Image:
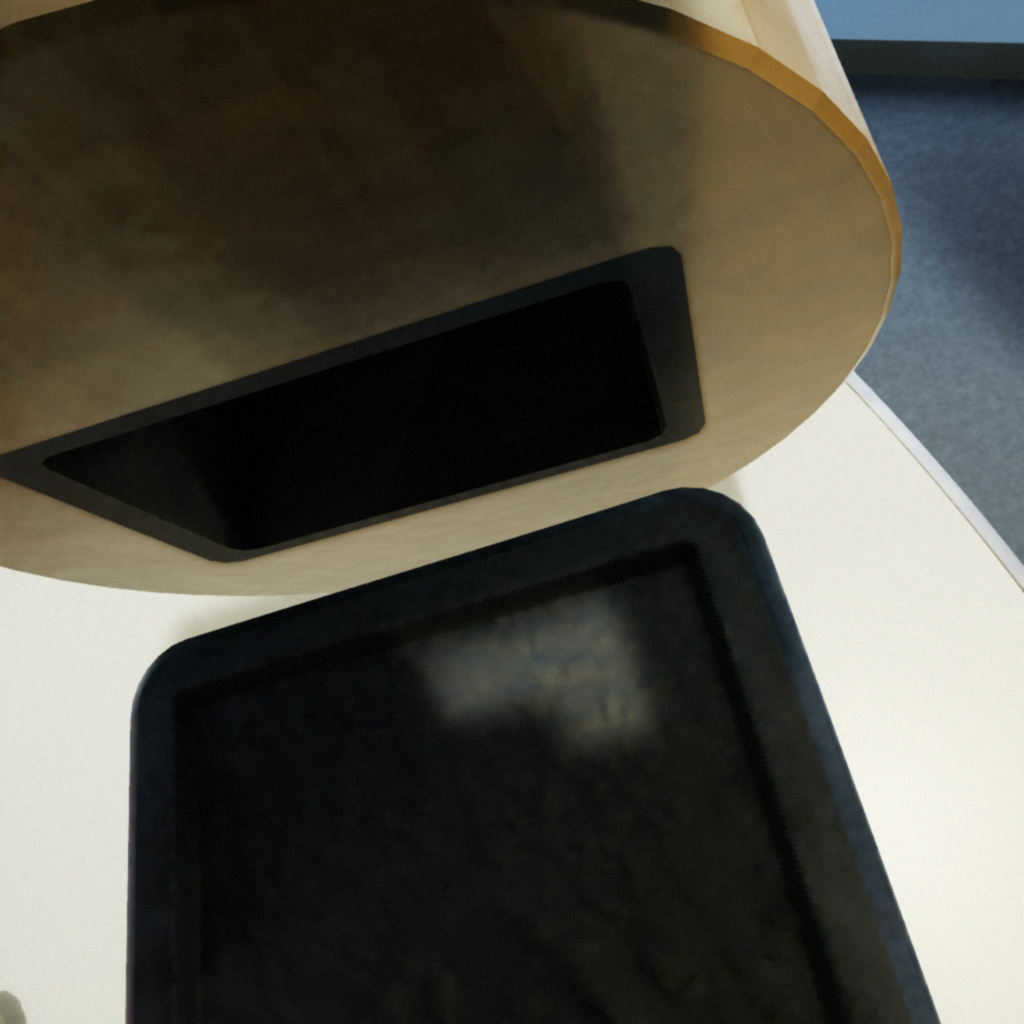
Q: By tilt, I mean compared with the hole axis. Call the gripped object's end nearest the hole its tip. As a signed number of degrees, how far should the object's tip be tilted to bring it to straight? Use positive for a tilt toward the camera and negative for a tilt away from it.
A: +6°

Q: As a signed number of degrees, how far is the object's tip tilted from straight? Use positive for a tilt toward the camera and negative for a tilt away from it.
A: -6°

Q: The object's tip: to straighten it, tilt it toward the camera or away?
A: Toward, by 6°.

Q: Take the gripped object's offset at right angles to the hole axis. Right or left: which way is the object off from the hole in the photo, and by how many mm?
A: Right, 5.6 mm

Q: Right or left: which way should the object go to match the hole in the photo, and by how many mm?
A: Left, 5.6 mm

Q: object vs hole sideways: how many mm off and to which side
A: 5.6 mm, right
